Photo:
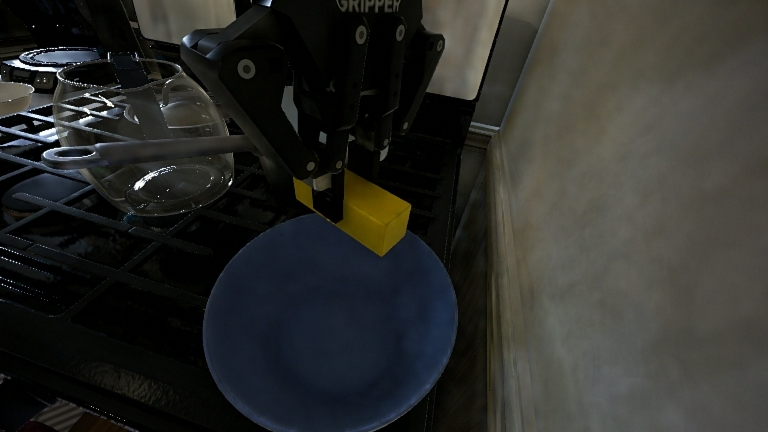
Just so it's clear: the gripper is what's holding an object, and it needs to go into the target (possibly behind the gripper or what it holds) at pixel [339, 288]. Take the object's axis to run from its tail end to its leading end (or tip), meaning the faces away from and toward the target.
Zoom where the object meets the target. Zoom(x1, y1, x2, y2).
zoom(200, 12, 620, 432)
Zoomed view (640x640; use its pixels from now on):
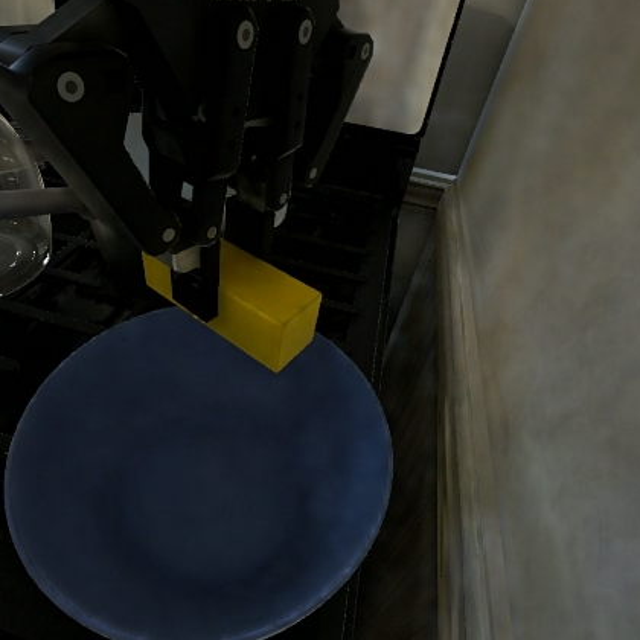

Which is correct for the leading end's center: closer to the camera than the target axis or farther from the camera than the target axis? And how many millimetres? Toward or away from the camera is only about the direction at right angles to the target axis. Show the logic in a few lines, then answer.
Leading end at [225, 311], target at [212, 420]
Gap along the axis ≈ 40.7 mm
Pushed straight in, it lands at [224, 369]
Its miss has a component of 50.8 px farther from the camera
Scale that way ≈ 1.62 px/mm
Offset = 50.8 / 1.62 = 31.4 mm
Answer: Farther, 31.4 mm

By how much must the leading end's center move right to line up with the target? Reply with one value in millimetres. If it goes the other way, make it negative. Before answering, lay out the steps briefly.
Leading end at [225, 311], target at [212, 420]
Gap along the axis ≈ 40.7 mm
Pushed straight in, it lands at [224, 369]
Its miss has a component of 10.7 px right
Scale that way ≈ 2.03 px/mm
Offset = 10.7 / 2.03 = 5.3 mm
Answer: -5.3
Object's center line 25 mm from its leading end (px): [226, 267]
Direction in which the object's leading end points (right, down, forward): [-0.10, 0.74, 0.67]
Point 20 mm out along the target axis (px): [212, 394]
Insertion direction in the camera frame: [-0.11, 0.75, 0.65]
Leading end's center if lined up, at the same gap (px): [212, 362]
